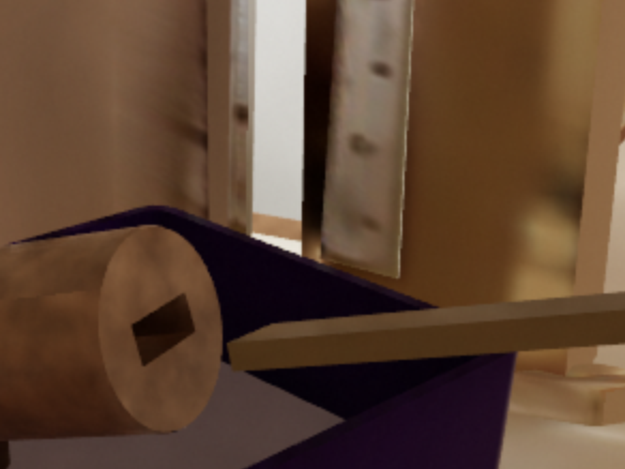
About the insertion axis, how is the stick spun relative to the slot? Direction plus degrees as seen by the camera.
CW 7.8°
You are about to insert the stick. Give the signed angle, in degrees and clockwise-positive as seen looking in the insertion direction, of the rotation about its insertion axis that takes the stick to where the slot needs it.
-7.8°
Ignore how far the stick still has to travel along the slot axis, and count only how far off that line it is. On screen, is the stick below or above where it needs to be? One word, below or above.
below
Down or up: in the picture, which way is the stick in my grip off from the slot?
down
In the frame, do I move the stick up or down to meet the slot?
up
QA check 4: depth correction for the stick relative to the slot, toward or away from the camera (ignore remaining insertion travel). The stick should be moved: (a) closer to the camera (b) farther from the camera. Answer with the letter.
b
